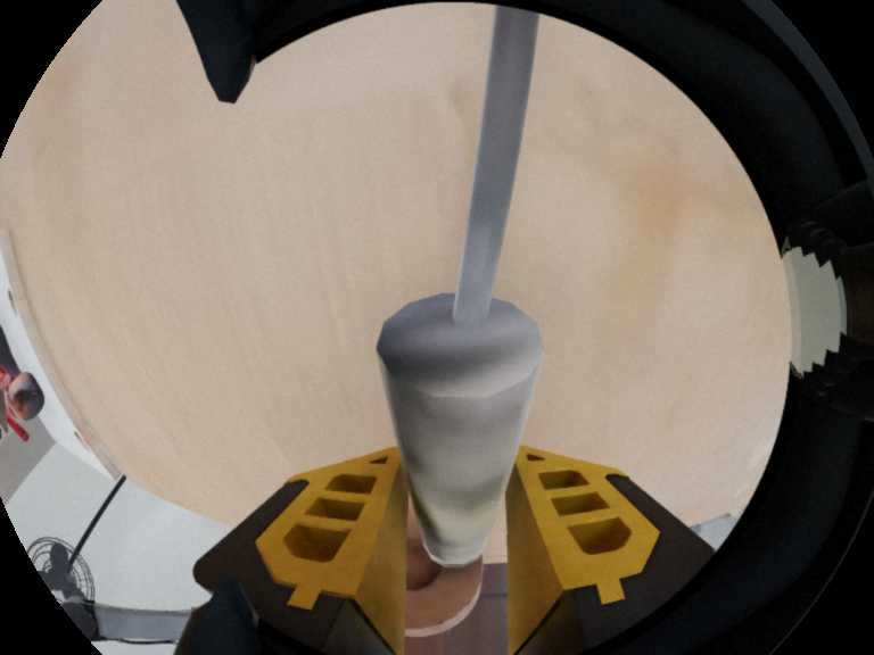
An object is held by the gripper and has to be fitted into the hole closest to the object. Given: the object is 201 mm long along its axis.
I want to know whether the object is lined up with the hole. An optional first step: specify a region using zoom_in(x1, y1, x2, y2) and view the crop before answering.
zoom_in(280, 345, 590, 655)
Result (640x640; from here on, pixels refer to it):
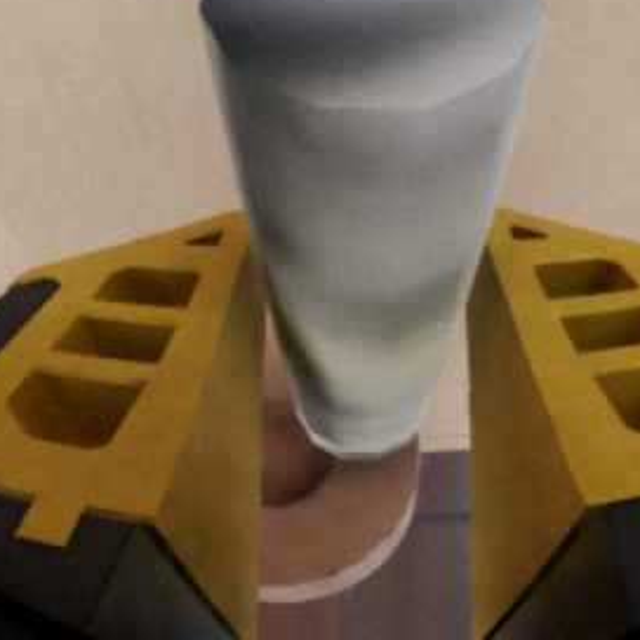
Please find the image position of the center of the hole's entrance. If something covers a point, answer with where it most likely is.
x=269, y=451
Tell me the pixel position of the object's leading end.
x=362, y=403
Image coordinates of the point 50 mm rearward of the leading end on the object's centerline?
x=371, y=317
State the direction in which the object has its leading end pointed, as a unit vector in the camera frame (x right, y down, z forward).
[0.02, 0.80, 0.60]
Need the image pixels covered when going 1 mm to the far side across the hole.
4.0
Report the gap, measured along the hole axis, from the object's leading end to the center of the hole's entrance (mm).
8 mm
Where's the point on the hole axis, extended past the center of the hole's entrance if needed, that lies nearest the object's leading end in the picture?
x=264, y=439
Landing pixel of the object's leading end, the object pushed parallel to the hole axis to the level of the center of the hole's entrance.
x=362, y=417
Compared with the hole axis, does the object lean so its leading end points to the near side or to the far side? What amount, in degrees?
far side, 10°
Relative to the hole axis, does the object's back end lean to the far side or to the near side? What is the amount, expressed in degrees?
near side, 10°
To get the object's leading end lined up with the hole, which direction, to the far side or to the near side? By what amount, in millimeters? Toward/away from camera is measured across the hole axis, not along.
near side, 4 mm
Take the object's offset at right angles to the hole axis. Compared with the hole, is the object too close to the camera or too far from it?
Too far
